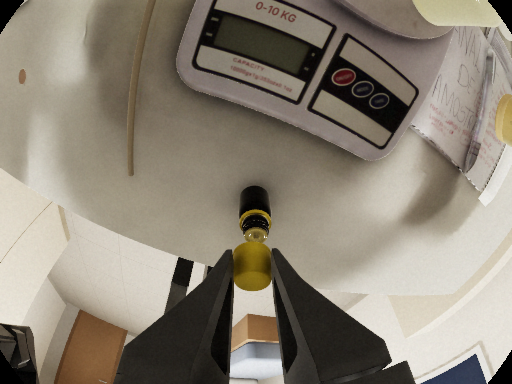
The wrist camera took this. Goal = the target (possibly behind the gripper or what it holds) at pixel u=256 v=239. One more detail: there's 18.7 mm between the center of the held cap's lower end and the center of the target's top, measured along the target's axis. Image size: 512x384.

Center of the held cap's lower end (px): (252, 255)
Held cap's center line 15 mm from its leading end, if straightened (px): (252, 276)
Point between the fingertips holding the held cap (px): (252, 257)
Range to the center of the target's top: 13.6 cm
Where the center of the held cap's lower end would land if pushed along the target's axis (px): (251, 232)
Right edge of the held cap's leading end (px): (271, 254)
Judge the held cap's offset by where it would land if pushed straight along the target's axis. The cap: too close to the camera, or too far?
Too close
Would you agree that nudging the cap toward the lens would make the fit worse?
Yes
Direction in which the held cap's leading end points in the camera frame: [-0.03, -0.49, 0.87]
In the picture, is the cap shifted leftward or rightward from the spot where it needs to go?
It's shifted leftward.
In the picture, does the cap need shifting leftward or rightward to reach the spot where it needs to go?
It needs shifting rightward.
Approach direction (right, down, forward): [-0.03, -0.53, 0.85]
